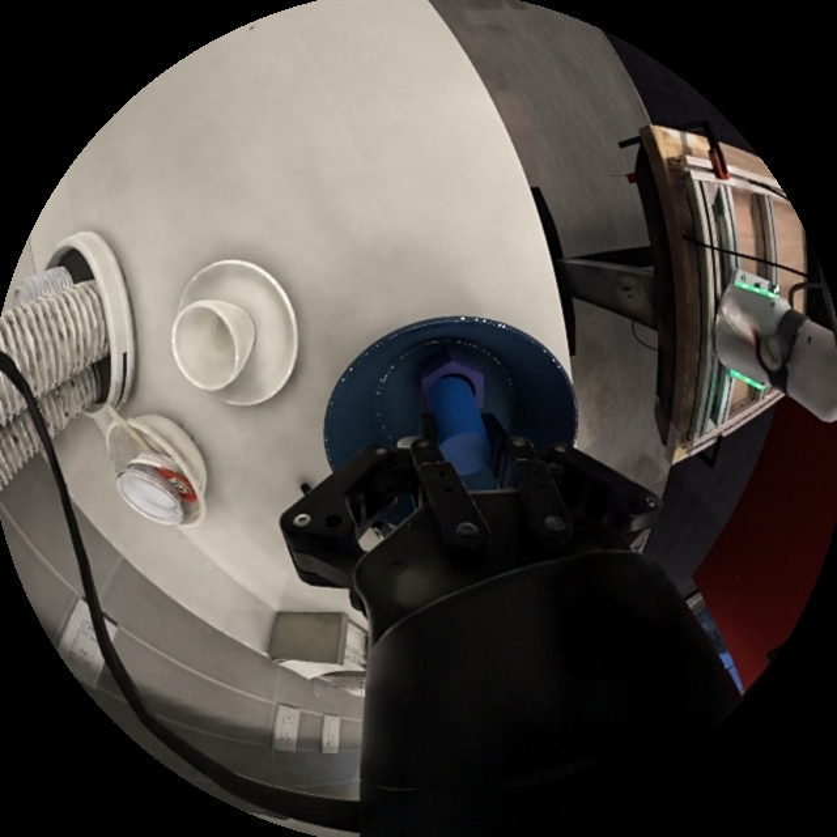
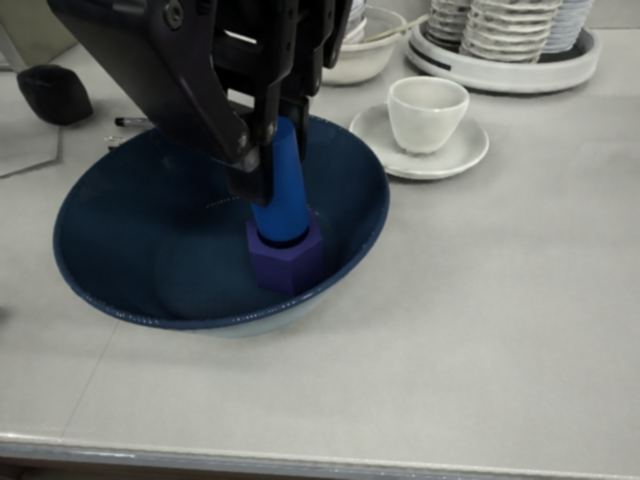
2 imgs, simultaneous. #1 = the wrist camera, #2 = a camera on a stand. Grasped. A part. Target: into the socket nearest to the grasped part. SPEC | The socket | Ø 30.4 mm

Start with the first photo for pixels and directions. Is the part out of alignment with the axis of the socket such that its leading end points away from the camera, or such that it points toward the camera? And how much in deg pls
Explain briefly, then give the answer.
Leading end at [450, 396]
50 mm back along its center line: [460, 444]
If it were straight, that would be at [461, 438]
The difference has a component of 6.0 px away from the camera
At about 1.53 px/mm, that's 6.0 / 1.53 = 3.9 mm
Its back end leans asin(3.9 / 50) = 4° that way, so its leading end points toward the camera
So: 4° toward
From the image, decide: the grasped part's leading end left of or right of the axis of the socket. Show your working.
Leading end at [450, 396], socket at [453, 394]
Gap along the axis ≈ 2.4 mm
Pushed straight in, it lands at [449, 394]
Its miss has a component of 3.7 px left
Scale that way ≈ 1.47 px/mm
Offset = 3.7 / 1.47 = 2.5 mm
So: left
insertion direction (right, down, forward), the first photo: [-0.02, -0.50, 0.86]
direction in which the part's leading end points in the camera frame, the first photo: [-0.03, -0.57, 0.82]
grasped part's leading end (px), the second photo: [284, 223]
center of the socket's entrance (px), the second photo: [283, 229]
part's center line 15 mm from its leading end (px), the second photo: [279, 203]
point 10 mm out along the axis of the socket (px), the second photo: [281, 217]
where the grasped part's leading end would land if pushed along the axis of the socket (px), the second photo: [284, 226]
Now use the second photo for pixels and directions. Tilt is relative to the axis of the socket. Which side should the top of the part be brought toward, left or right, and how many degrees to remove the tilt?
Right, 4°
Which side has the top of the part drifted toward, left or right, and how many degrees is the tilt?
Left, 4°
